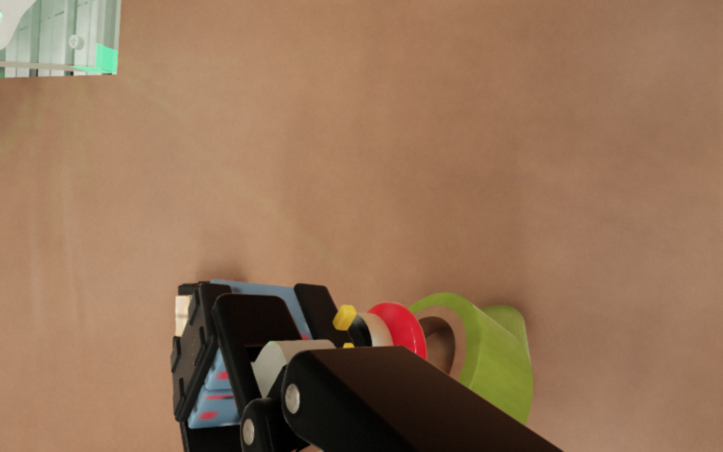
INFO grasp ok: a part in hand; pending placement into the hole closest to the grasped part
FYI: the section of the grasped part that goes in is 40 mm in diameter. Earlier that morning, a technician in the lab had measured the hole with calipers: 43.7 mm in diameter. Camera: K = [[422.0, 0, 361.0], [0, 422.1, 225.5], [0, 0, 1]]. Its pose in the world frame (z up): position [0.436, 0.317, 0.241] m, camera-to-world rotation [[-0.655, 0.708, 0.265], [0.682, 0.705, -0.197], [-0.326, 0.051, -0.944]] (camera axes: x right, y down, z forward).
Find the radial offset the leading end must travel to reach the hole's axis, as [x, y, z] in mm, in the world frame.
[-0.3, 0.2, 0.4]
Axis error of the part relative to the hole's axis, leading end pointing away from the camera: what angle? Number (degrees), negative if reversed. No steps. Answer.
11
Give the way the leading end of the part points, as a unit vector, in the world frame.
[-0.27, 0.57, -0.78]
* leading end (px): (397, 353)
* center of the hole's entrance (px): (414, 364)
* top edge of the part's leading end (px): (407, 307)
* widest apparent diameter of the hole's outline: 110 px
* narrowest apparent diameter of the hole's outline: 65 px
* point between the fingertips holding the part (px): (226, 344)
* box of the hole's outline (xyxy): [378, 316, 455, 418]
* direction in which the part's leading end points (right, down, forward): [0.82, 0.17, 0.55]
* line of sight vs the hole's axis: 55 deg
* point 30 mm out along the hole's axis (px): (359, 328)
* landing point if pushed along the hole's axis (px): (413, 363)
